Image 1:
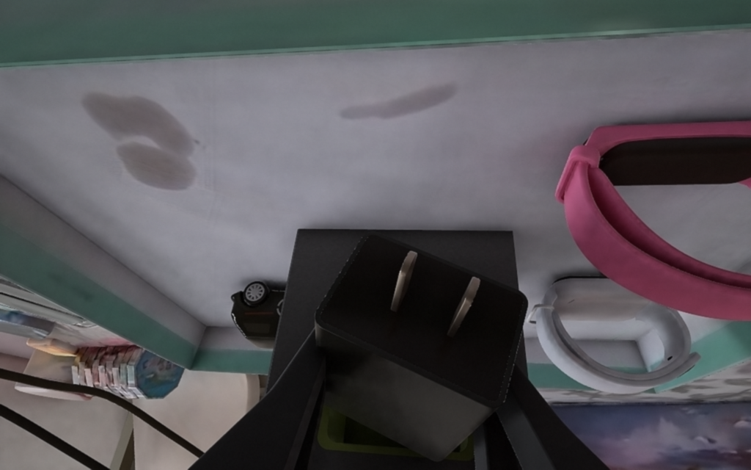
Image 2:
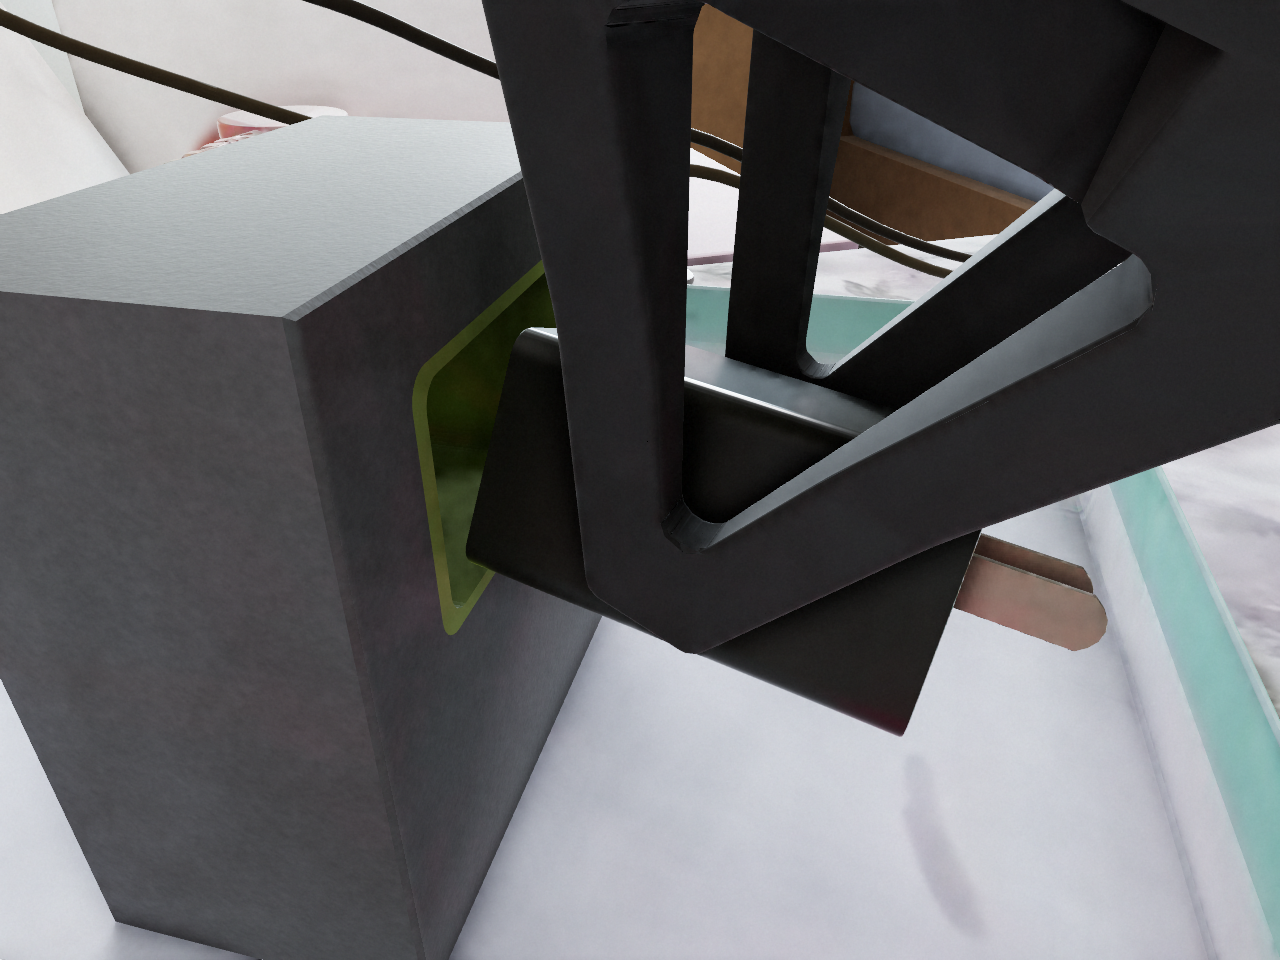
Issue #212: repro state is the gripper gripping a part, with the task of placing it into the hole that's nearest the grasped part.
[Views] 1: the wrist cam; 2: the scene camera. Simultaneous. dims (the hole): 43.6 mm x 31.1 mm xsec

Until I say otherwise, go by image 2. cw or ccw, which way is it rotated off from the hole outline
cw

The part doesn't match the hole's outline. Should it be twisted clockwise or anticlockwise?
anticlockwise

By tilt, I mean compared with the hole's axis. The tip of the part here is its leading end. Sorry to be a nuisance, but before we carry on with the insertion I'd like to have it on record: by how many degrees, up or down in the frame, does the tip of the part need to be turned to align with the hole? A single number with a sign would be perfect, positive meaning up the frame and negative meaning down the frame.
-12°

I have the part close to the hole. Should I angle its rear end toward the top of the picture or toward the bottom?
Top

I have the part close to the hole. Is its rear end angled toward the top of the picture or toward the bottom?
Bottom

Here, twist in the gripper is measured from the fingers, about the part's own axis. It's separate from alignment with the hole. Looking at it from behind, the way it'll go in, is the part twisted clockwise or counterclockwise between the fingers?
clockwise

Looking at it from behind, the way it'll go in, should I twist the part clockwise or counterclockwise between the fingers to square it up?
counterclockwise

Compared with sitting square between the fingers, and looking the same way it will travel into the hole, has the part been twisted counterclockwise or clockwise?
clockwise

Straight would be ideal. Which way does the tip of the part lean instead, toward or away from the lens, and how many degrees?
Away from the lens, 5°

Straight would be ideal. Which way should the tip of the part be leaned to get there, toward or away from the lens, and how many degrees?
Toward the lens, 5°

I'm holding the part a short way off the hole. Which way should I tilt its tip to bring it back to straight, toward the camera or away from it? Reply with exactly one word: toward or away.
toward
